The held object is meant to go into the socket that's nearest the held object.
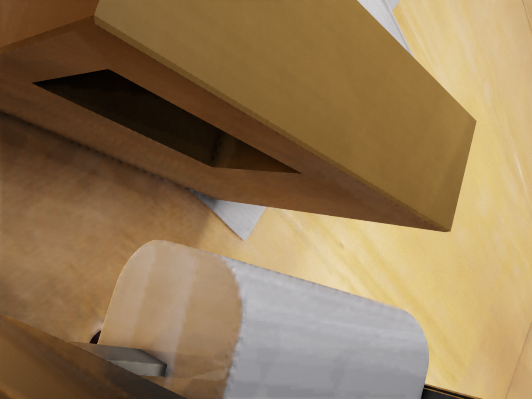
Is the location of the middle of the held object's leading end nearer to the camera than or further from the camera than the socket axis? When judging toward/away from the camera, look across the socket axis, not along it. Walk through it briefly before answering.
Leading end at [293, 276], socket at [173, 130]
Gap along the axis ≈ 19.4 mm
Pushed straight in, it lands at [327, 156]
Its miss has a component of 21.2 px nearer to the camera
Scale that way ≈ 1.42 px/mm
Offset = 21.2 / 1.42 = 14.9 mm
Final answer: nearer
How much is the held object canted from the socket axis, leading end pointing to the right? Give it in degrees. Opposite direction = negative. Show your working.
Leading end at [293, 276]
10 mm back along its center line: [276, 342]
If it were straight, that would be at [275, 342]
The difference has a component of 0.9 px to the right
At about 6.7 px/mm, that's 0.9 / 6.7 = 0.1 mm
Its tail end leans asin(0.1 / 10) = 1° that way, so its leading end points to the left
Final answer: -1
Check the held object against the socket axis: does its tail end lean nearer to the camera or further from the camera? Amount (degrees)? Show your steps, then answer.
If it were straight, the held object would be seen about 88° from end-on
It's seen about 90° from end-on
Its tail end leans 90 - 88 = 2° further from the camera, so its leading end points nearer to the camera
Final answer: further, 2 degrees
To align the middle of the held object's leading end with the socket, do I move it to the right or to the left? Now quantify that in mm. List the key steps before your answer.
Leading end at [293, 276], socket at [173, 130]
Gap along the axis ≈ 19.4 mm
Pushed straight in, it lands at [327, 156]
Its miss has a component of 154.3 px to the right
Scale that way ≈ 5.96 px/mm
Offset = 154.3 / 5.96 = 25.9 mm
Final answer: left, 25.9 mm
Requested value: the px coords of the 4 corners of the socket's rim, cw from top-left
[30, 82], [108, 68], [302, 173], [211, 167]
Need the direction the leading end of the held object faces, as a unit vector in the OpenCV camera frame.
[0.27, -0.95, 0.13]
